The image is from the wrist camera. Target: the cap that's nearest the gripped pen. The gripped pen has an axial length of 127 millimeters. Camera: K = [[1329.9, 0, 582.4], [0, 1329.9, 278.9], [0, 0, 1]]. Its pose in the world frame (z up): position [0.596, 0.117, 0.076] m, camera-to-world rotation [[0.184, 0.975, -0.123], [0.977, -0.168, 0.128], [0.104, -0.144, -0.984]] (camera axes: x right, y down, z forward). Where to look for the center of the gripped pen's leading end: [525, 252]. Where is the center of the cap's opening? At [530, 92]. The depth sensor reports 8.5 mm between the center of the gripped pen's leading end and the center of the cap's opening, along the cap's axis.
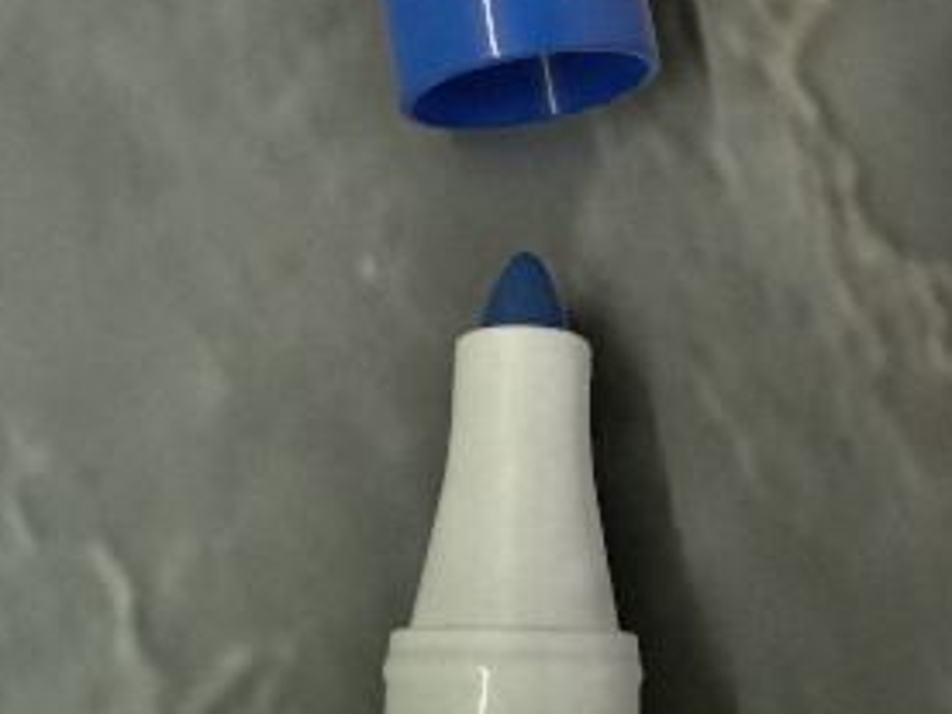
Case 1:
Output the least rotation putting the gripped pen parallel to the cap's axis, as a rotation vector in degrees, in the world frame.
[0, 9, 12]
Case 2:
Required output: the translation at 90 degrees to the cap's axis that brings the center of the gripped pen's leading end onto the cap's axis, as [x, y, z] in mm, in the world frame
[0.0, 1.8, 0.1]
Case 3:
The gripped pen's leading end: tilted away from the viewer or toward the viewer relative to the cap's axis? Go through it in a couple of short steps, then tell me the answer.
If it were straight, the gripped pen would be seen about 81° from end-on
It's seen about 71° from end-on
Its tail end leans 81 - 71 = 10° toward the viewer, so its leading end points away from the viewer
Answer: Away
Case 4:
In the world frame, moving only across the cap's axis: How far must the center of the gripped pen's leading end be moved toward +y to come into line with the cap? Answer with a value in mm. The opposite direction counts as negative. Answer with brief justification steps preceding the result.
Move to the right ≈ 1.8 mm, along [0.00, 0.99, 0.10]
Move away from the viewer ≈ 0.0 mm, along [0.00, 0.10, -0.99]
y: 1.8 × 0.99 + 0.0 × 0.1 = 1.8 mm
Answer: +1.8
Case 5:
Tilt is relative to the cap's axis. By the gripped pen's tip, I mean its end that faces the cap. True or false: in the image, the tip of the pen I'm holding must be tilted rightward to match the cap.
False
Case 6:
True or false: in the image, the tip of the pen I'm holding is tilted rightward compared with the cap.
True
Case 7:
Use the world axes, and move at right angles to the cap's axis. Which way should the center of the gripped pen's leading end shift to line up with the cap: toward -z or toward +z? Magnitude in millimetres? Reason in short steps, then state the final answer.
Move to the right ≈ 1.8 mm, along [0.00, 0.99, 0.10]
Move away from the viewer ≈ 0.0 mm, along [0.00, 0.10, -0.99]
z: 1.8 × 0.1 + 0.0 × -0.99 = 0.2 mm
Answer: +z, 0.2 mm
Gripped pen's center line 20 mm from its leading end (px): [514, 648]
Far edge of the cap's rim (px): [534, 120]
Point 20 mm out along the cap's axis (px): [600, 464]
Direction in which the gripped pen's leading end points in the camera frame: [0.02, -0.95, 0.30]
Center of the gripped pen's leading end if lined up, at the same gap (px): [559, 246]
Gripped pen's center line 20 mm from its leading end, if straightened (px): [596, 637]
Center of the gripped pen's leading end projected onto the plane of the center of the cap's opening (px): [497, 97]
